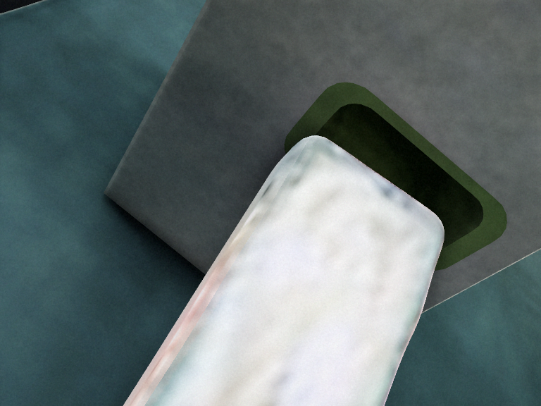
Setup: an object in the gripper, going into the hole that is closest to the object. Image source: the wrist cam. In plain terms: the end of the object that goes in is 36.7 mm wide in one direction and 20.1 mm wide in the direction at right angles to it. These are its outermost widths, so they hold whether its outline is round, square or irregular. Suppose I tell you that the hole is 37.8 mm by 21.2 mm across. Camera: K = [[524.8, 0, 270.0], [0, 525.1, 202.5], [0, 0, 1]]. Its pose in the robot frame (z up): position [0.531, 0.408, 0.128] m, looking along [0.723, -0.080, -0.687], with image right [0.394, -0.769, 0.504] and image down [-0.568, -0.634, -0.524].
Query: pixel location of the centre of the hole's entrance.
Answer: [390, 184]
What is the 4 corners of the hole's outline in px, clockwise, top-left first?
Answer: [353, 92], [496, 215], [422, 262], [295, 156]
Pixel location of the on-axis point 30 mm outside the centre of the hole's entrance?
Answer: [350, 280]
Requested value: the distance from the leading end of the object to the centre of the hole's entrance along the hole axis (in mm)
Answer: 4.6
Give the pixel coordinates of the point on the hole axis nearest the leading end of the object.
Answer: [385, 196]
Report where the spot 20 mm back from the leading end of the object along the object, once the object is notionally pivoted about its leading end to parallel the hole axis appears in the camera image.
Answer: [336, 248]
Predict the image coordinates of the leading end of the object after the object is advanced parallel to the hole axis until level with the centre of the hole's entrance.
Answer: [371, 174]
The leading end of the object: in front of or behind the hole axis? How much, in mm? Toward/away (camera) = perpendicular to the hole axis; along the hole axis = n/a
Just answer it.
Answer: 0.3 mm in front
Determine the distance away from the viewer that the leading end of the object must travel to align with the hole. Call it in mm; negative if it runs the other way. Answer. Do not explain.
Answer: 0.3
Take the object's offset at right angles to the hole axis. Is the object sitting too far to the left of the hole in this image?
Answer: Yes
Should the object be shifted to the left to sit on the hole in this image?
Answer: No
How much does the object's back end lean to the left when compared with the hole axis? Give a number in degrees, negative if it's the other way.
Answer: 1.3
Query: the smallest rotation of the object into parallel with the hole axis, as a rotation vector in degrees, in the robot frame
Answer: [0, 20, -6]
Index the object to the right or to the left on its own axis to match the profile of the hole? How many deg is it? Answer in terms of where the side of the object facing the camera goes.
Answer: 1.2° right
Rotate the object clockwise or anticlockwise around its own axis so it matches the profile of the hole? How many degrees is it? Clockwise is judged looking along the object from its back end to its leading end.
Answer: 1.2° clockwise
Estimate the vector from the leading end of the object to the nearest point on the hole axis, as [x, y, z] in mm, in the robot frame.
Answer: [0.0, -4.3, 1.3]
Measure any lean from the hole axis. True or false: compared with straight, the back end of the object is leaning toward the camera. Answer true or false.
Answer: false
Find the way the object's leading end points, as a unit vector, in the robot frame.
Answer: [0.94, 0.10, 0.34]
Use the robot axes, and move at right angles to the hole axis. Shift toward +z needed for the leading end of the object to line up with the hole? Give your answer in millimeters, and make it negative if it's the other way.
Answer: 1.3
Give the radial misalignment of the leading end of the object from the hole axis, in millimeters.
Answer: 4.5
